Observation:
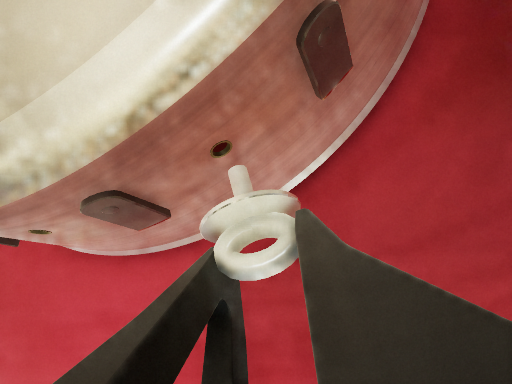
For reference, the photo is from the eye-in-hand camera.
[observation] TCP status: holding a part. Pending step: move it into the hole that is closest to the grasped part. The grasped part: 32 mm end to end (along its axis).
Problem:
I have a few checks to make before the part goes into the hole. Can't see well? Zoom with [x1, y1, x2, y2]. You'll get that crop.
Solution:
[160, 90, 350, 280]
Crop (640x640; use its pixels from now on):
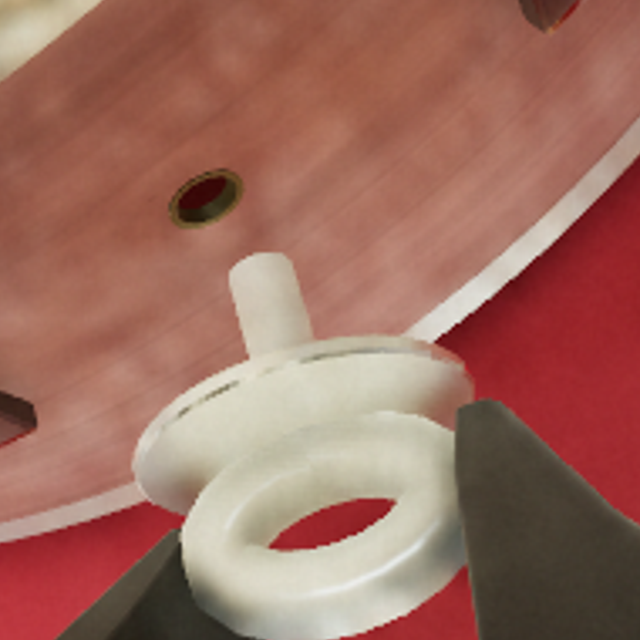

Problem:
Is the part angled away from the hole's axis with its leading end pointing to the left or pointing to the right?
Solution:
right

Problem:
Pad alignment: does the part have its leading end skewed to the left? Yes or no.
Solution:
yes

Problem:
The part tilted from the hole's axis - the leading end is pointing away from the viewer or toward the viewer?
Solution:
away

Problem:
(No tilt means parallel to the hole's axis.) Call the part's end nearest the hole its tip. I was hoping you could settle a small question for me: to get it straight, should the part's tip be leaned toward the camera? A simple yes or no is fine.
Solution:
Yes

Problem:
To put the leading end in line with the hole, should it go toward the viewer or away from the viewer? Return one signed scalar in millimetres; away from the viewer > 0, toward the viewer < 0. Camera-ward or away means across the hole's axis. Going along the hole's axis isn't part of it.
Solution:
+8.0

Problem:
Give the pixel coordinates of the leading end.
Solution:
(260, 272)

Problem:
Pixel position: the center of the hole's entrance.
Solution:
(207, 201)

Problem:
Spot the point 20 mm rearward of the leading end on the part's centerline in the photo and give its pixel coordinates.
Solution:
(320, 483)

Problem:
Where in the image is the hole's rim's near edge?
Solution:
(197, 184)

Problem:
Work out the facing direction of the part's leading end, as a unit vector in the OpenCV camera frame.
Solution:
[-0.26, -0.84, 0.48]

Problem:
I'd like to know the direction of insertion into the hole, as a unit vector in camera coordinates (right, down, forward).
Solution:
[-0.46, -0.78, 0.43]

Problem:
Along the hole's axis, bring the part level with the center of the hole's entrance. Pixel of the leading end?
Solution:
(190, 152)

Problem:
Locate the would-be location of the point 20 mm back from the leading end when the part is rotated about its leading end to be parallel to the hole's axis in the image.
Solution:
(372, 466)
